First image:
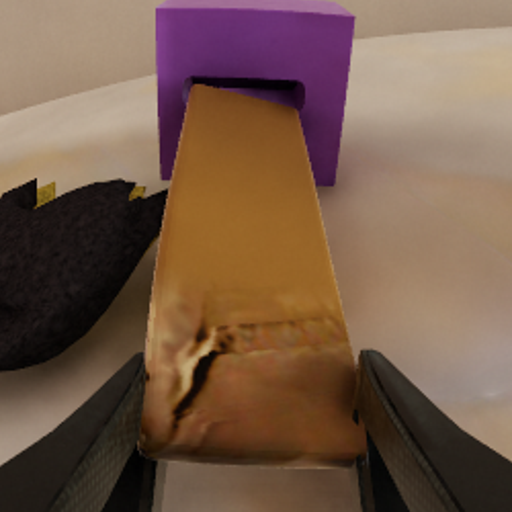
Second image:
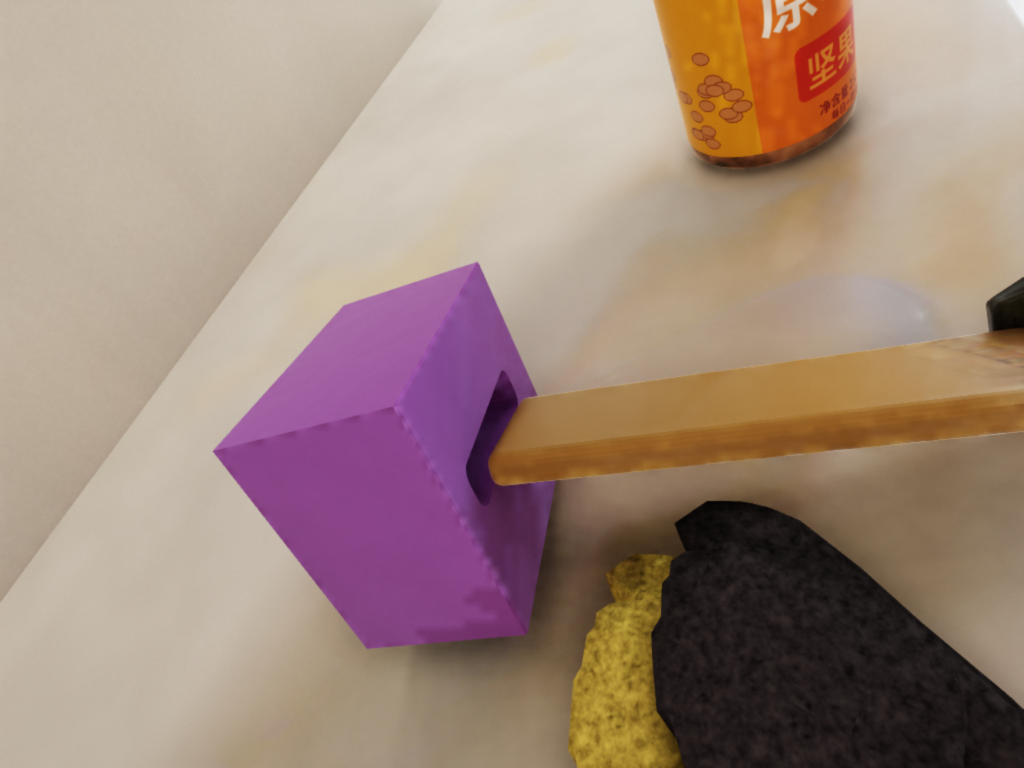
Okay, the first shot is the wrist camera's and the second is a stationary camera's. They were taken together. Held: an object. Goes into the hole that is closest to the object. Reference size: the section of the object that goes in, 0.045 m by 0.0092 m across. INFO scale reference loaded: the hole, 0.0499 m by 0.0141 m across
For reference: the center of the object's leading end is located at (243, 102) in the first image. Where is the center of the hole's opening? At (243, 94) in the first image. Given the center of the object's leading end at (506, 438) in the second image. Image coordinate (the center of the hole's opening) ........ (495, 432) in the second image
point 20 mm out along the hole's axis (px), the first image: (243, 109)
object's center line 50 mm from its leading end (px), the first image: (246, 168)
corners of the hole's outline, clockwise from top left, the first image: (182, 76), (306, 80), (303, 113), (182, 108)
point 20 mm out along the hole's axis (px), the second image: (562, 417)
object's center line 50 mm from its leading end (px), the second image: (689, 415)
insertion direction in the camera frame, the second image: [-0.91, 0.22, 0.35]
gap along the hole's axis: 2 mm
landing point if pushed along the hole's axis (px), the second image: (499, 439)
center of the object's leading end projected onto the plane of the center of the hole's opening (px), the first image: (243, 100)
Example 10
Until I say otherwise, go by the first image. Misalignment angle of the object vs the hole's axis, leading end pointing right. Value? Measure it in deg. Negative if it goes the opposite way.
-2
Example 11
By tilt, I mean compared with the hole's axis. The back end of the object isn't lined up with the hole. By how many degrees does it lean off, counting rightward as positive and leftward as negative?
+2°
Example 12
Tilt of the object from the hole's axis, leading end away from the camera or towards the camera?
towards
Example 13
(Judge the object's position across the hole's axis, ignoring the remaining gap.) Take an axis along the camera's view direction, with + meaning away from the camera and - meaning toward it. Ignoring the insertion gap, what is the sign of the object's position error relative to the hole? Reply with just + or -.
+
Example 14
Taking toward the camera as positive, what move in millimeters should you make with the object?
3 mm
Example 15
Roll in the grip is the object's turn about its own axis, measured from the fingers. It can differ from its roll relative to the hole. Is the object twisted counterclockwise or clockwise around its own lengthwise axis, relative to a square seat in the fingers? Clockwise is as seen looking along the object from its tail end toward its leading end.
clockwise
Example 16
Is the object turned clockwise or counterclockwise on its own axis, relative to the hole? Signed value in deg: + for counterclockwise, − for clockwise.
-14
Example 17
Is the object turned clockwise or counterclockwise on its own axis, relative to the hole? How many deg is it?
clockwise, 14 degrees
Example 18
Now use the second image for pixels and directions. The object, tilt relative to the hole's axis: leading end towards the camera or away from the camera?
towards
